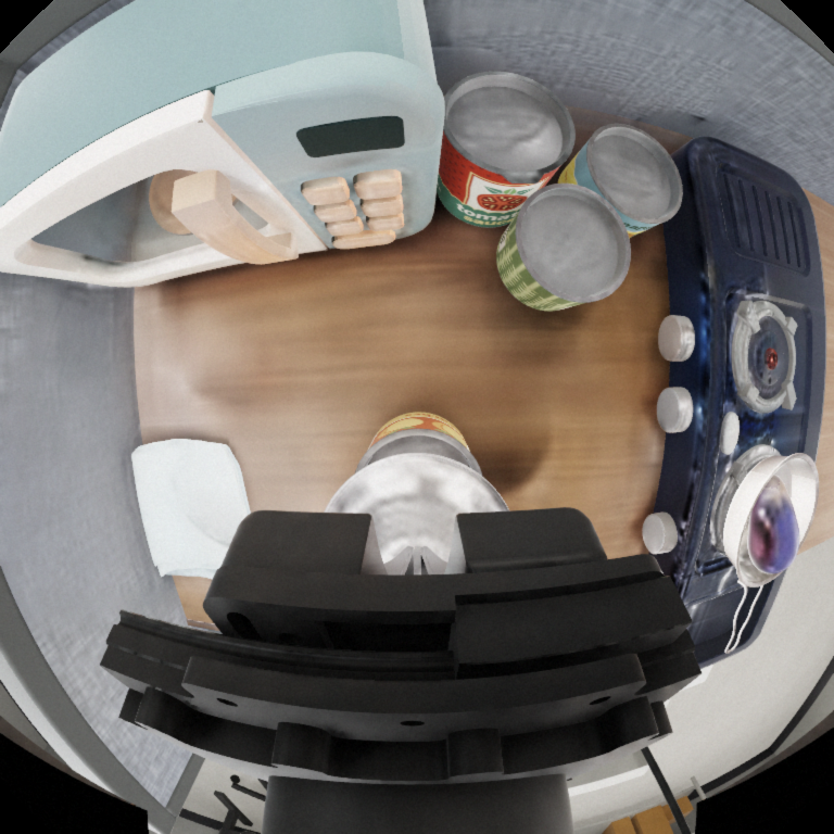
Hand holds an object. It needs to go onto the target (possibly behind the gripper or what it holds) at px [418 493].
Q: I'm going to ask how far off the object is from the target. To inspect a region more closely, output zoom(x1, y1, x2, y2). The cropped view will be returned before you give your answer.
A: zoom(230, 350, 540, 660)
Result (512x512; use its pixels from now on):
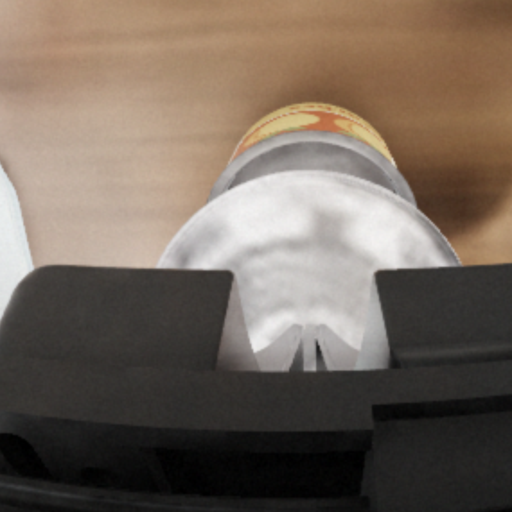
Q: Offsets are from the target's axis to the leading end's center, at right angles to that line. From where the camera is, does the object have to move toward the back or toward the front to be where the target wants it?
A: front
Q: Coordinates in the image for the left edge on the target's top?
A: (200, 235)
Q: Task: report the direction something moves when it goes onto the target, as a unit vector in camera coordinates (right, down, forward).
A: [0.01, -0.17, 0.99]
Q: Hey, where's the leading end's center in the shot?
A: (311, 338)
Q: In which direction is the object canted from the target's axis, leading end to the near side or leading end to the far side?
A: Far side
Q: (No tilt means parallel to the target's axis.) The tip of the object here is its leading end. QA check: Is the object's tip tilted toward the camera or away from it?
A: The tip is tilted 14° away from the camera.
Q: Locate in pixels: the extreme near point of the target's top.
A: (312, 129)
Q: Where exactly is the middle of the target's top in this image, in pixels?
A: (310, 237)
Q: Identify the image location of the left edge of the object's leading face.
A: (143, 331)
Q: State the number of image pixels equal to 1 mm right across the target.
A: 3.4
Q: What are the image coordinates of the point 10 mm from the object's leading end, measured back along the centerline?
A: (311, 348)
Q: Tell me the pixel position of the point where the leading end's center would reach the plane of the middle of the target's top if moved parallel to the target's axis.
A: (311, 308)
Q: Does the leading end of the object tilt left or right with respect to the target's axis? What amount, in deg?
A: 1° left
